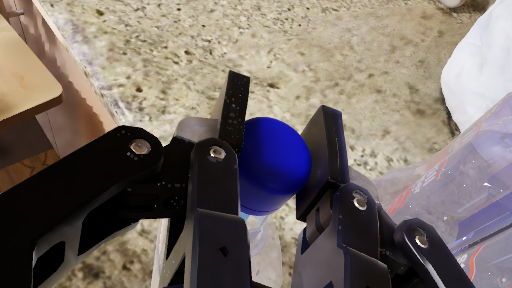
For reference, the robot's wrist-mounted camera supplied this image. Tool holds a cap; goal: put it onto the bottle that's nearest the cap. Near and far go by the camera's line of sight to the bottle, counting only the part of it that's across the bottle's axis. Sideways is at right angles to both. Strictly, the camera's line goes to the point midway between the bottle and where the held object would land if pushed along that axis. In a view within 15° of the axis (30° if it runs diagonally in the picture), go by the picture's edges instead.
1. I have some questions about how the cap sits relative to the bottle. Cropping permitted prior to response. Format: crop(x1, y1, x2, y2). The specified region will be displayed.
crop(150, 100, 320, 270)
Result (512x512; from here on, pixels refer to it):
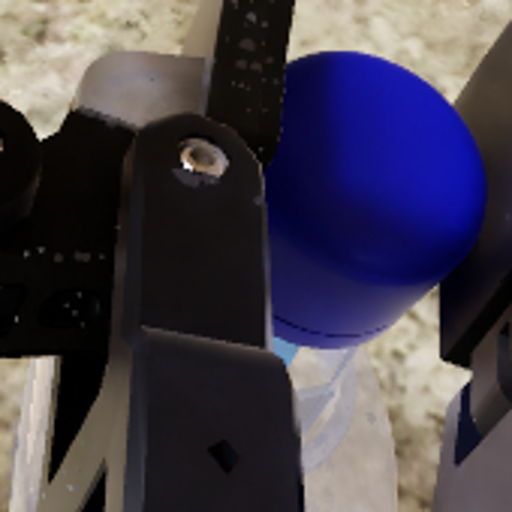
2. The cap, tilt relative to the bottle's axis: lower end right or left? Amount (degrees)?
left, 7°
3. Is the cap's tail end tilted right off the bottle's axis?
yes
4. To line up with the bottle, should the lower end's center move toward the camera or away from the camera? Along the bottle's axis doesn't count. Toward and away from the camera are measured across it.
away
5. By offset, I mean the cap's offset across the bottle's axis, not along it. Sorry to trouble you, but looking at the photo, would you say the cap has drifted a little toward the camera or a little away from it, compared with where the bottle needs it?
toward
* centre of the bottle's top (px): (280, 323)
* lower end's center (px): (307, 236)
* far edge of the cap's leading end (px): (350, 153)
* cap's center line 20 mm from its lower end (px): (378, 150)
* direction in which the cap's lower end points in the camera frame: [-0.38, 0.53, 0.76]
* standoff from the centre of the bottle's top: 26 mm
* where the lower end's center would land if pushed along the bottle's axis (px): (263, 325)
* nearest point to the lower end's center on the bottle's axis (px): (326, 234)
